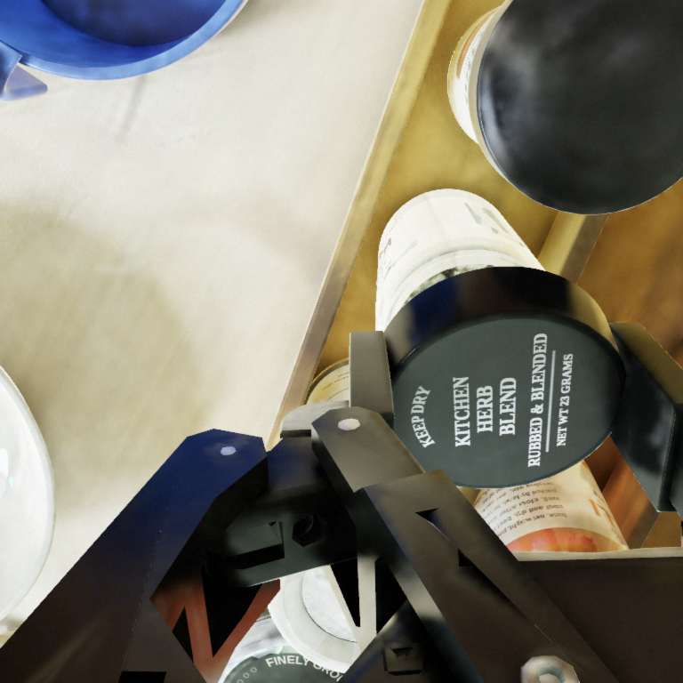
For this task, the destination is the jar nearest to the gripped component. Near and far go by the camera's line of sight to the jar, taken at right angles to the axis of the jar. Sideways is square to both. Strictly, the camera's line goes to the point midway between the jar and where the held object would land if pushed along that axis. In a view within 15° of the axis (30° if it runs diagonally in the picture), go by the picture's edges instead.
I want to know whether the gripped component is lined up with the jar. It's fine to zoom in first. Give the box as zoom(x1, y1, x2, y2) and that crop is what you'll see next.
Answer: zoom(283, 160, 683, 560)
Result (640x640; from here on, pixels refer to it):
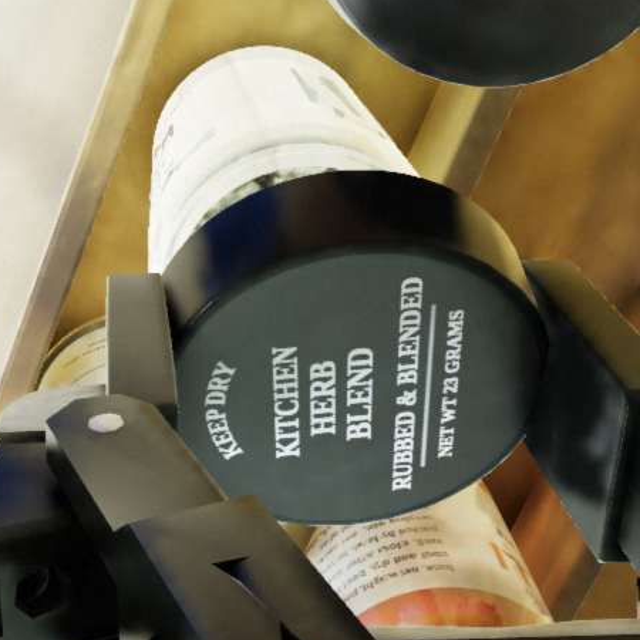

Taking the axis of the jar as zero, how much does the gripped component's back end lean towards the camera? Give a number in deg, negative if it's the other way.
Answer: -21

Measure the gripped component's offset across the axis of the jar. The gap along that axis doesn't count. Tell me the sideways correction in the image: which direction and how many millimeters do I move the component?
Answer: Left, 2 mm

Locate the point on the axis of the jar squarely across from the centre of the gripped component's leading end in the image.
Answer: [323, 351]

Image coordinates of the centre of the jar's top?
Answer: [306, 298]

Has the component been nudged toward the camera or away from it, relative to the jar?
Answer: Toward it

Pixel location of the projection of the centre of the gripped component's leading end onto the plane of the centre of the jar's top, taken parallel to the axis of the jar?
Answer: [315, 273]

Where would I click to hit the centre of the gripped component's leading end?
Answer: [333, 323]

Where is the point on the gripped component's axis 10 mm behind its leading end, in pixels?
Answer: [346, 376]

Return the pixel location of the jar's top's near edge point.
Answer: [259, 160]

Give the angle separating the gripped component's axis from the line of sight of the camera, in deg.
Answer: 42

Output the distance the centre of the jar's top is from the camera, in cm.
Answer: 19.3 cm
